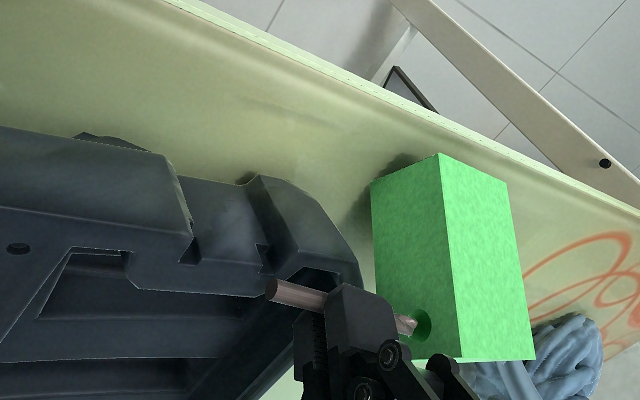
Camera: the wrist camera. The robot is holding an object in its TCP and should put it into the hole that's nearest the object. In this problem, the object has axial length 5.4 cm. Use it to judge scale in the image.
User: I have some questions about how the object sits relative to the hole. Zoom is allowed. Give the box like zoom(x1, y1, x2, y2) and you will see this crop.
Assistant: zoom(370, 260, 470, 360)
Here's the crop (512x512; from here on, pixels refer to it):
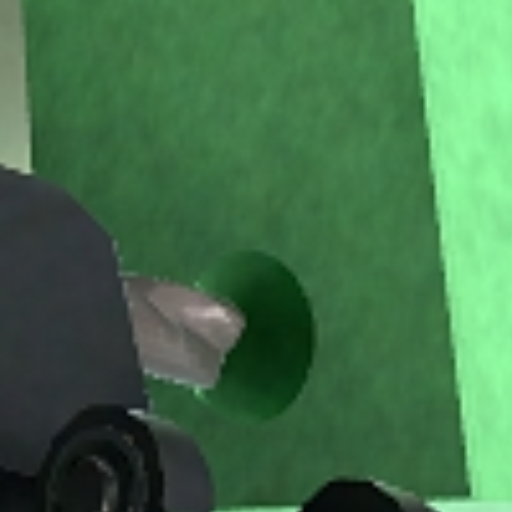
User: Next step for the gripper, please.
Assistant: Tilt the object's rear end 7 deg toward the bottom of the picture and 2 deg toward the viewer, pivoting on its leading end. Move the object 3 mm away from the viewer. Then push it straight in.
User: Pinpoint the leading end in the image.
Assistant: [229, 345]
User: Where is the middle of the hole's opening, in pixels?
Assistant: [246, 337]
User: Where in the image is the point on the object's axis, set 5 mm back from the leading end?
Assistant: [173, 330]
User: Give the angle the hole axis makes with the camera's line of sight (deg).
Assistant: 38 deg
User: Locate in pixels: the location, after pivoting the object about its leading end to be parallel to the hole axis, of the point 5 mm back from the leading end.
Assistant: [175, 340]
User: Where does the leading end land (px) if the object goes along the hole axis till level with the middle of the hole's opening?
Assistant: [281, 349]
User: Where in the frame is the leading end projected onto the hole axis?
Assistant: [193, 332]
